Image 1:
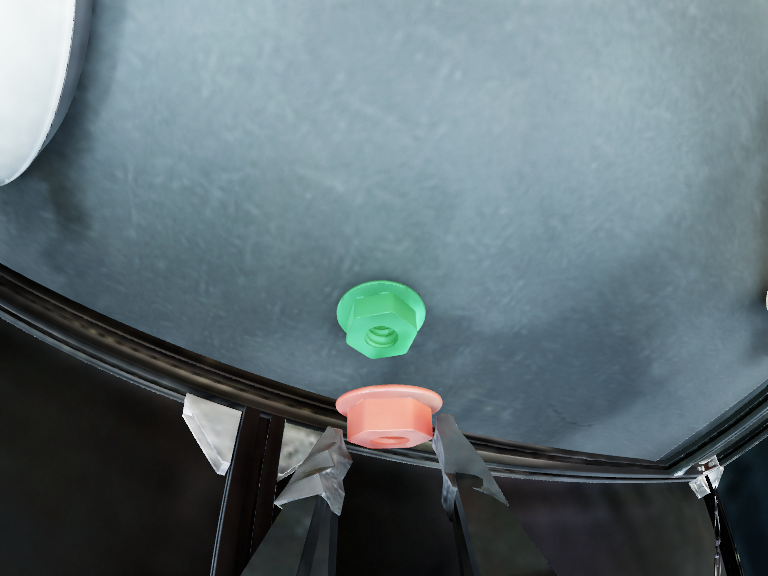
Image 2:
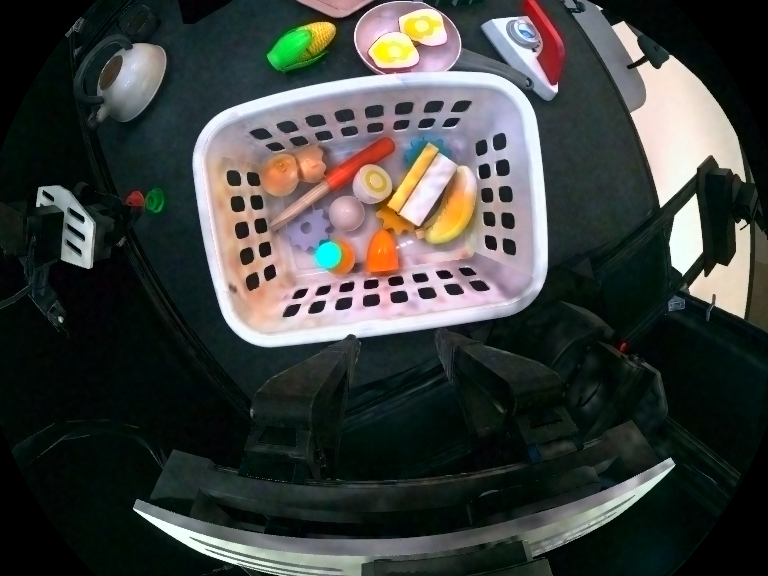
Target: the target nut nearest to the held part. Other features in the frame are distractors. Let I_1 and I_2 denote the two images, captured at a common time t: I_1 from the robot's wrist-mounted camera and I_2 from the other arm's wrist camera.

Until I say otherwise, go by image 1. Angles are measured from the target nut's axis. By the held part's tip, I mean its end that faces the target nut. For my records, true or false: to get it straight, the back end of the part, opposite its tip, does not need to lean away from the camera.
True
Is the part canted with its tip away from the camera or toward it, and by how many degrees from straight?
Tip toward the camera, 12°
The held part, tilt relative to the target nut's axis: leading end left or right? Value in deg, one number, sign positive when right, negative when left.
0
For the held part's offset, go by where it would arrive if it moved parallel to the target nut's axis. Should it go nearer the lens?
Yes
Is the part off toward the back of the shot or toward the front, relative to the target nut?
Toward the back
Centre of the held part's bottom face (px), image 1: (389, 403)
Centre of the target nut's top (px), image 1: (381, 338)
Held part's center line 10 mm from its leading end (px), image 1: (389, 432)
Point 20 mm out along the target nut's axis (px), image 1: (381, 383)
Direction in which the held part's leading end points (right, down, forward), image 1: [-0.02, -0.80, 0.59]
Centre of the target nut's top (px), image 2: (150, 200)
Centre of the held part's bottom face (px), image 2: (137, 204)
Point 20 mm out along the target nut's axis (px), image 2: (140, 201)
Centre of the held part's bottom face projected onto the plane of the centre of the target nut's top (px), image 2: (151, 202)
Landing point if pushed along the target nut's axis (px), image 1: (387, 341)
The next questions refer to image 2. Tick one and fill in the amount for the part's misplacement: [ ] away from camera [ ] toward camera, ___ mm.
Toward camera, 1.4 mm
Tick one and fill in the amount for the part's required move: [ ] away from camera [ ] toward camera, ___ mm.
Away from camera, 1.4 mm
